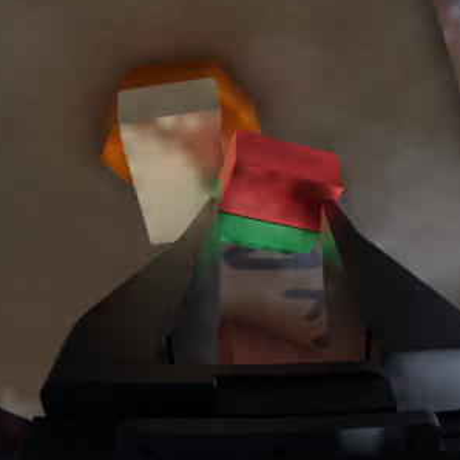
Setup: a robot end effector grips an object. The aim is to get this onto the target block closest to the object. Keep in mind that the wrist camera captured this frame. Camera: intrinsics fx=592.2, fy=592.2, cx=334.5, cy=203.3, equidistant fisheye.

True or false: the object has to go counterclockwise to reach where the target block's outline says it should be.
True.
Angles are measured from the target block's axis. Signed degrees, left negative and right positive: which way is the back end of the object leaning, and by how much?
-7.5°
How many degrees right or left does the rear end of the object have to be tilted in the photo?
7.5° right.
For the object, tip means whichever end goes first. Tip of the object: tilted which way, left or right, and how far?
7.5° to the right
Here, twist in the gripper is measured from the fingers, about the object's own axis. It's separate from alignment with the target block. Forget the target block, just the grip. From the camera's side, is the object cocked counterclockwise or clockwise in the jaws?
clockwise
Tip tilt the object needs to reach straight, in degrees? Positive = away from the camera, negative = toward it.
-9.8°
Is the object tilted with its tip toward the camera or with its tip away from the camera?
It's tilted 9.8° with its tip away from the camera.
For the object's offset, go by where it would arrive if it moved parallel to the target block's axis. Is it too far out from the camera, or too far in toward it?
Too far in toward the camera, 1.7 mm.
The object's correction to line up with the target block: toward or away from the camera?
Away
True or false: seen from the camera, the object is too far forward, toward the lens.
True
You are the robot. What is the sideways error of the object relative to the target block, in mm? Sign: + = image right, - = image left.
+28.2 mm
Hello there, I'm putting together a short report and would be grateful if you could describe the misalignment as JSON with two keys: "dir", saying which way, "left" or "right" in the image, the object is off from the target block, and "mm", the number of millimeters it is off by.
{"dir": "right", "mm": 28.2}
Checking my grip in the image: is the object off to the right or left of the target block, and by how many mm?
Right, 28.2 mm
